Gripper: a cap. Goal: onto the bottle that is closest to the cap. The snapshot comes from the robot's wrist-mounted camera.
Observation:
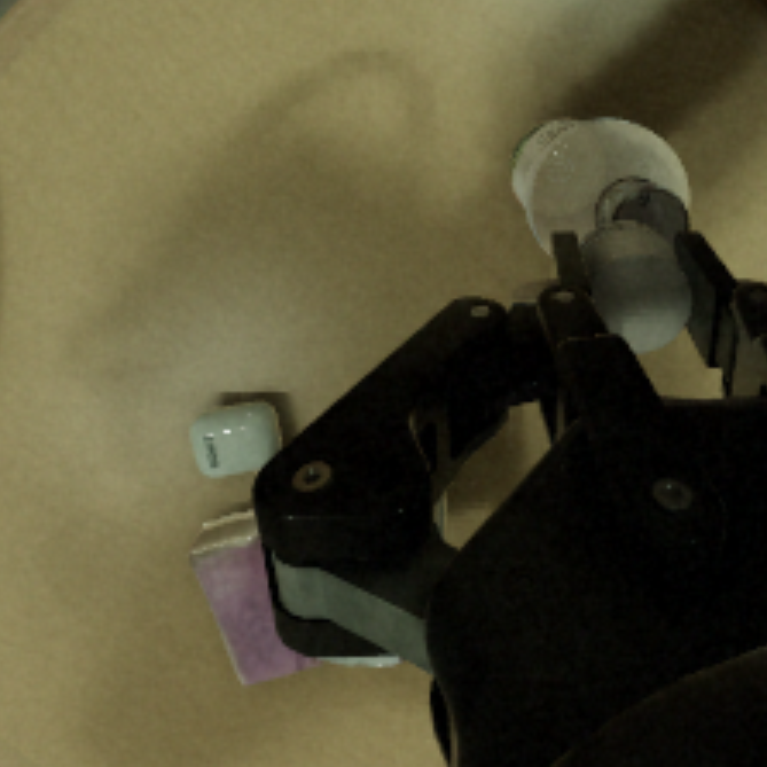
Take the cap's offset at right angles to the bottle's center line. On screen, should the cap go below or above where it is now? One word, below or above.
above
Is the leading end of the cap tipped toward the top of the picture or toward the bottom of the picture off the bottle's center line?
Up
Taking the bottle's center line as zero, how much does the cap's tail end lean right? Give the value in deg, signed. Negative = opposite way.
-4
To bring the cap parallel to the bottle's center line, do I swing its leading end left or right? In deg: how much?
4° left
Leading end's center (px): [621, 271]
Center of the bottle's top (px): [650, 227]
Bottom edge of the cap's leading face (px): [619, 319]
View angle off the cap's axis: 25°
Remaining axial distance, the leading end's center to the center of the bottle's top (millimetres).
Unclear from this far: roughly 0 to 17 mm. A closer look would help.
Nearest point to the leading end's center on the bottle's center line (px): [655, 229]
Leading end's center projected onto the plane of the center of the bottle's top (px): [618, 267]
